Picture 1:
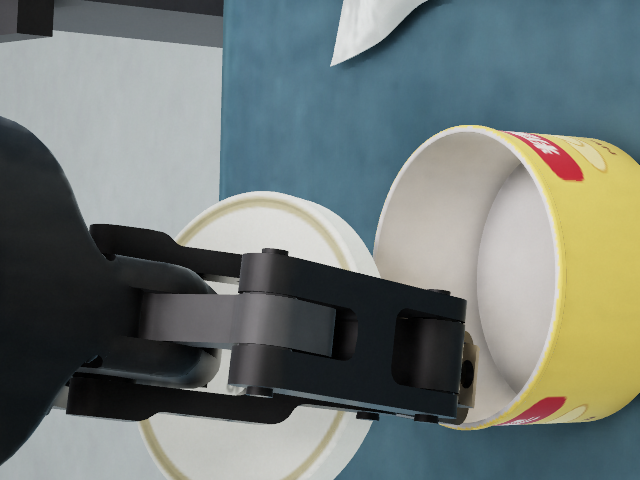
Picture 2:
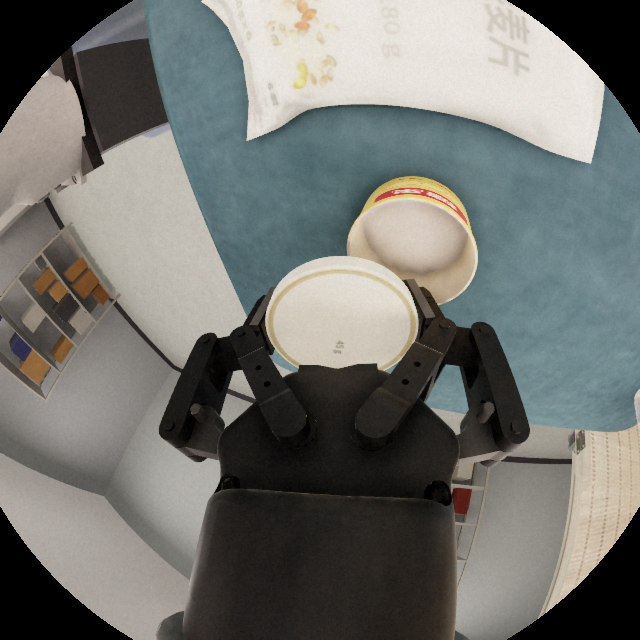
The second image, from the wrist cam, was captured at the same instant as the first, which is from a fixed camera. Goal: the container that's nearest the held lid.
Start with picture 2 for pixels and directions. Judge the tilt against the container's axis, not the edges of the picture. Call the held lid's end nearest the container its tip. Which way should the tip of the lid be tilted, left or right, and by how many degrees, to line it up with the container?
Right, 14 degrees
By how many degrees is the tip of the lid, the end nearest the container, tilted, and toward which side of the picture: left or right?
14° to the left
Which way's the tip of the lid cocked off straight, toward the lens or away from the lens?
Away
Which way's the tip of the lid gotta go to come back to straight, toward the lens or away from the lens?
Toward
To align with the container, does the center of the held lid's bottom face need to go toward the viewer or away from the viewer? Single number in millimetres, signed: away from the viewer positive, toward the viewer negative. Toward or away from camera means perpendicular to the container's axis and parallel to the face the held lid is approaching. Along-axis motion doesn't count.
-24
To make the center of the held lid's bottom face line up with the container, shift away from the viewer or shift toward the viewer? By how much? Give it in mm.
24 mm toward
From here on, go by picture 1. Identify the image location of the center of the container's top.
[458, 277]
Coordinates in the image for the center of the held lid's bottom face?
[265, 352]
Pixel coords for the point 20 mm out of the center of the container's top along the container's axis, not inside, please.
[388, 275]
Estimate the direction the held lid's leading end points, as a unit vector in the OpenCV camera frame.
[0.64, 0.17, 0.75]
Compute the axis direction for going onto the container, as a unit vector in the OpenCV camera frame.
[0.83, 0.03, 0.55]
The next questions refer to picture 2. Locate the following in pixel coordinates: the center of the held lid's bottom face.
[341, 322]
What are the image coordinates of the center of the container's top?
[411, 260]
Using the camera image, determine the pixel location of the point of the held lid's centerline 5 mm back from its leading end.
[341, 328]
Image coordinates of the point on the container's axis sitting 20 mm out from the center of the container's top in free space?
[407, 285]
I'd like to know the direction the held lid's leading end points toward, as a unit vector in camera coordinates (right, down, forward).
[0.09, -0.66, 0.75]
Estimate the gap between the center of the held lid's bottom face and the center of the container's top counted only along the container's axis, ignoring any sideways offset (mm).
35
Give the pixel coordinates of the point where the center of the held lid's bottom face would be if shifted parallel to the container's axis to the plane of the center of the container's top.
[358, 279]
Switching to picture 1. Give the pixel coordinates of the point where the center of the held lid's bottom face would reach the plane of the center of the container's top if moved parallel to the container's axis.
[383, 351]
